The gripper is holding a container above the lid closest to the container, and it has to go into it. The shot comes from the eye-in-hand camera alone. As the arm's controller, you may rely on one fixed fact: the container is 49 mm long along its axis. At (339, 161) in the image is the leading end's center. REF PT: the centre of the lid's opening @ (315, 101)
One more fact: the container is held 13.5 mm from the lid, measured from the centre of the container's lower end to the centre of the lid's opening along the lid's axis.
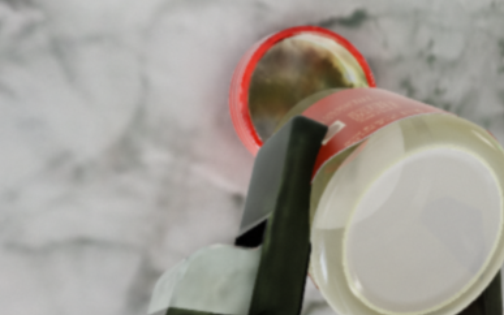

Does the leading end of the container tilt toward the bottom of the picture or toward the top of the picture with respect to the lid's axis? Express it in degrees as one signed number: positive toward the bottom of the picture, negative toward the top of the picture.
-12
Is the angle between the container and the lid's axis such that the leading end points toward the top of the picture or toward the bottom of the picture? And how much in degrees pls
12° up
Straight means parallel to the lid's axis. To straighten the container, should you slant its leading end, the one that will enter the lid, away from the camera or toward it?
toward
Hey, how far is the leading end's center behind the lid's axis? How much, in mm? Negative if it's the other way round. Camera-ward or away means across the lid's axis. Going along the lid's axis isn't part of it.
1.5
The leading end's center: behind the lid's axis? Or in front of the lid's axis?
Behind
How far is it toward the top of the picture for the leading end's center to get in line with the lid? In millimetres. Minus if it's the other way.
16.6
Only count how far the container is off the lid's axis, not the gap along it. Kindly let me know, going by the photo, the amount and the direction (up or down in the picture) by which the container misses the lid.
Down, 16.6 mm
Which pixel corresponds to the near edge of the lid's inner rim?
(246, 96)
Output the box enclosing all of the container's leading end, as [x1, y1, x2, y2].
[266, 88, 404, 228]
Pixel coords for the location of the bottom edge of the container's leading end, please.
(331, 228)
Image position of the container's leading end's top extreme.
(348, 88)
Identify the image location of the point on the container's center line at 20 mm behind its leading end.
(368, 185)
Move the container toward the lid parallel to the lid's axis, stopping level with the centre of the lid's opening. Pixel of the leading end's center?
(318, 157)
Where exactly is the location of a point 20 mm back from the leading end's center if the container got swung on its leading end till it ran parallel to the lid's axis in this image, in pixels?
(378, 167)
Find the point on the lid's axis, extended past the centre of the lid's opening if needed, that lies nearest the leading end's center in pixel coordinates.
(336, 99)
